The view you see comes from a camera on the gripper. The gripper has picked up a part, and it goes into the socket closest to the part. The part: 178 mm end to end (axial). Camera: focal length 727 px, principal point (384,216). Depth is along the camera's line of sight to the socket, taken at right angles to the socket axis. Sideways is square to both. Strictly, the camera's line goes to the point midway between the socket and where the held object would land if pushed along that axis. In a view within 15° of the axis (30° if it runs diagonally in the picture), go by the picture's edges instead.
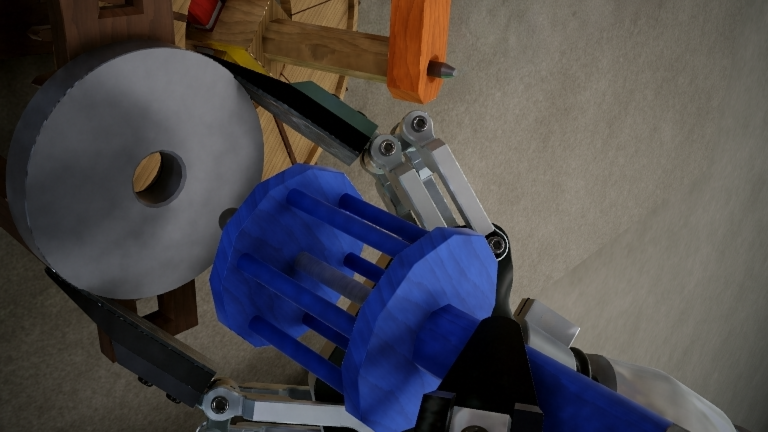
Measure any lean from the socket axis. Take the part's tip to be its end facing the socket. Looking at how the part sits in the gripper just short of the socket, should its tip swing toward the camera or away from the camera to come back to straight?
Its tip should swing 3° away from the camera.

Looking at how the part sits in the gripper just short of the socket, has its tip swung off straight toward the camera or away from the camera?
Its tip has swung 3° toward the camera.

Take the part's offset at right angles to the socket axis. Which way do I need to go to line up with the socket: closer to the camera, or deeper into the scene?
Closer to the camera.

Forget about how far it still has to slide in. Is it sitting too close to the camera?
No
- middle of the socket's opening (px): (160,179)
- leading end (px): (224,216)
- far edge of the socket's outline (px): (180,190)
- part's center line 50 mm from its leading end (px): (351,288)
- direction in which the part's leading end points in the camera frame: [-0.74, -0.35, 0.57]
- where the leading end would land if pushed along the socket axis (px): (166,183)
